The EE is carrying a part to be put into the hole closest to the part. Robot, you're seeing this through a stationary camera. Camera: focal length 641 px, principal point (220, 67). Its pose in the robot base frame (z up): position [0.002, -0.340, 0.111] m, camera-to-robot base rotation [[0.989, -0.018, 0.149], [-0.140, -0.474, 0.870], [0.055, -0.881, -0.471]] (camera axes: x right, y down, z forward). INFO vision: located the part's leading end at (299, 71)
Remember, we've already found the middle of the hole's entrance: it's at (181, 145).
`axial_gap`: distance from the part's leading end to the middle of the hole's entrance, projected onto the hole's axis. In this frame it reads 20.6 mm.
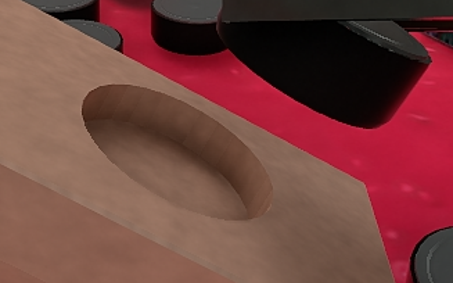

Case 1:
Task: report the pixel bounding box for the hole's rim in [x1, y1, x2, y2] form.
[81, 84, 273, 220]

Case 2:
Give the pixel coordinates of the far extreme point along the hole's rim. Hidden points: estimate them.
(205, 113)

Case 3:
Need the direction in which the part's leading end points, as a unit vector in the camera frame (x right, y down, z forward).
[-0.47, 0.82, 0.31]

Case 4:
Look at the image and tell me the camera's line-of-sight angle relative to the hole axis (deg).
65°

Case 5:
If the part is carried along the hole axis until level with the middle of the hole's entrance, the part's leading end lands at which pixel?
(241, 163)

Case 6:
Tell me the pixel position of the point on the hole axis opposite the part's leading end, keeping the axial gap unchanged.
(239, 46)

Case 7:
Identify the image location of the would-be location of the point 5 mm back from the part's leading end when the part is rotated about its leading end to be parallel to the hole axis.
(314, 47)

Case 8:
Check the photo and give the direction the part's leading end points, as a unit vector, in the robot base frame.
[-0.44, -0.06, -0.90]

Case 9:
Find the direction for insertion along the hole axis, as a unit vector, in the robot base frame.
[-0.44, -0.06, -0.89]

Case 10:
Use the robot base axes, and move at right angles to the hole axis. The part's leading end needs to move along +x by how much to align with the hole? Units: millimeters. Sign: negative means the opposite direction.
-11.5

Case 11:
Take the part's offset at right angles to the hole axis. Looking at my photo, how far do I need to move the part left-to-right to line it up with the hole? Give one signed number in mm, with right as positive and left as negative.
-10.9 mm

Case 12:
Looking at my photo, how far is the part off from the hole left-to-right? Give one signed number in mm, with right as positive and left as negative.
+10.9 mm

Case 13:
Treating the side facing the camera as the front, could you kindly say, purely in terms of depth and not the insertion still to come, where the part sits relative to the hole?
Behind it

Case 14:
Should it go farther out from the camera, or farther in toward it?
Farther in toward the camera, 7.1 mm.

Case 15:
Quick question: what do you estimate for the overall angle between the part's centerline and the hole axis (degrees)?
0°
